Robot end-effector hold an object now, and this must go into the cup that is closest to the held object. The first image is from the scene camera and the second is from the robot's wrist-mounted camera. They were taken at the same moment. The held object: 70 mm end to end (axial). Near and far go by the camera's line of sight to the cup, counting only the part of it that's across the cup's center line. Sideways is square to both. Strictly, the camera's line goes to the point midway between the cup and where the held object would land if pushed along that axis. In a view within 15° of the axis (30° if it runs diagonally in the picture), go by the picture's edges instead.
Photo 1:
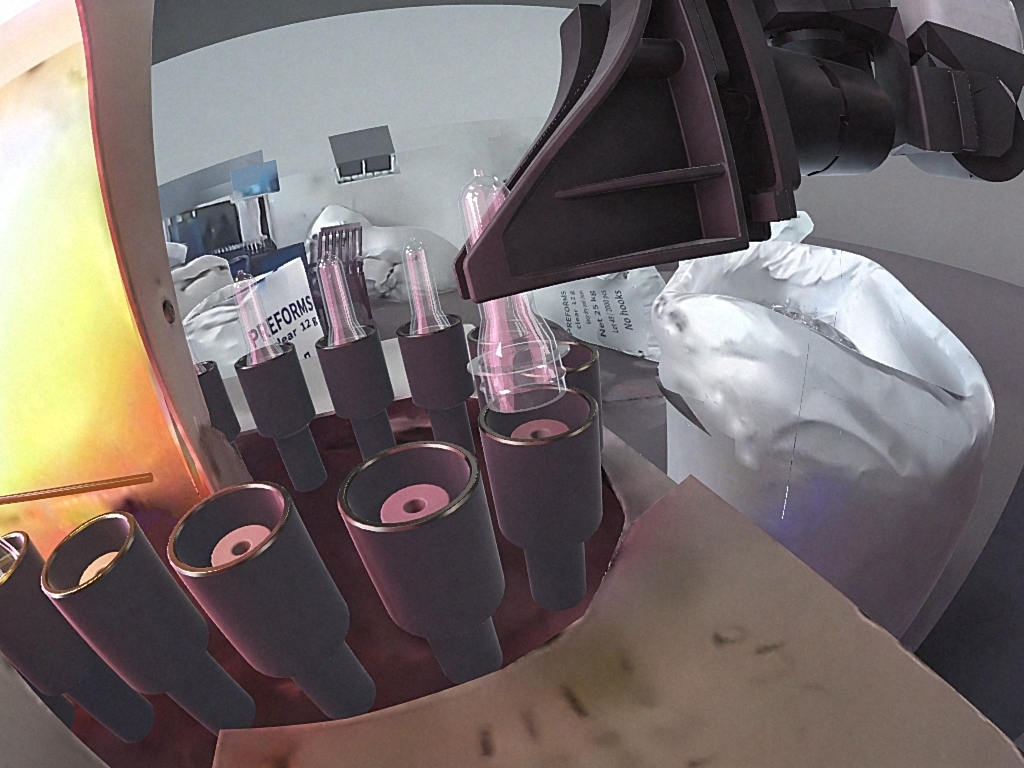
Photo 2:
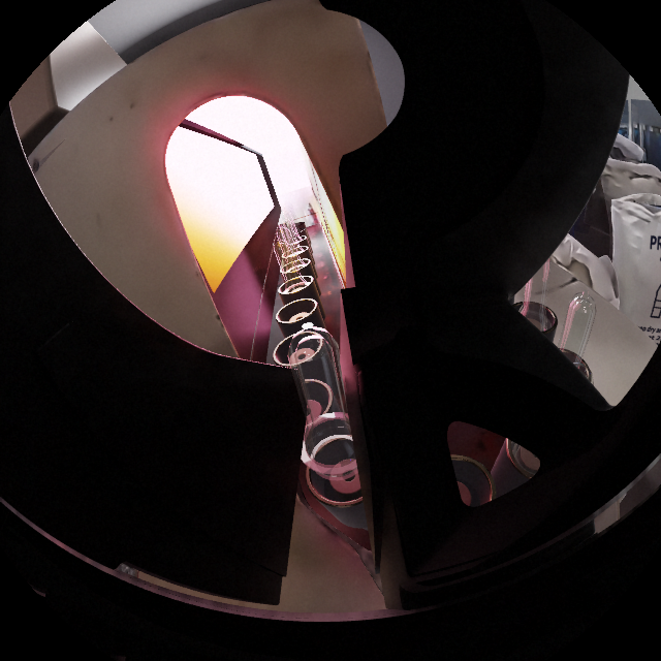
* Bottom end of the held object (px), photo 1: (526, 396)
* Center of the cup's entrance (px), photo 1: (537, 409)
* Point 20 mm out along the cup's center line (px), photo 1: (529, 352)
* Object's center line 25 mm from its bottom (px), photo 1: (509, 318)
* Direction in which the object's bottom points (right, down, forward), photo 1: [0.20, 0.93, 0.30]
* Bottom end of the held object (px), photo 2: (337, 456)
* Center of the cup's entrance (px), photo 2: (344, 468)
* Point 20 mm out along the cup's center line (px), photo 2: (332, 448)
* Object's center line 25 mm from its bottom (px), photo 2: (329, 424)
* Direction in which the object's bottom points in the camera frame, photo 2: [0.14, 0.83, 0.53]
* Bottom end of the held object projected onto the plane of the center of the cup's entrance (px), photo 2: (341, 462)
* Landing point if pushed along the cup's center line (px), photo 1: (528, 414)

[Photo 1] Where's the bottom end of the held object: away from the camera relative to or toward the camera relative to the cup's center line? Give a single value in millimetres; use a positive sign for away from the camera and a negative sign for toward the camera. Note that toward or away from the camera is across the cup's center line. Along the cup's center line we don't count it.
-2.2

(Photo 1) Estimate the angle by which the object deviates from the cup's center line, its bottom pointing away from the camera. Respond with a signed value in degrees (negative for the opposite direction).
-6.8

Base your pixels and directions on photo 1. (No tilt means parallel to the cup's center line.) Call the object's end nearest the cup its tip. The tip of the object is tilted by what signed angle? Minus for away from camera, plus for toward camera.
+6.8°

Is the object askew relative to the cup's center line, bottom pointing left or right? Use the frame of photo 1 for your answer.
Right
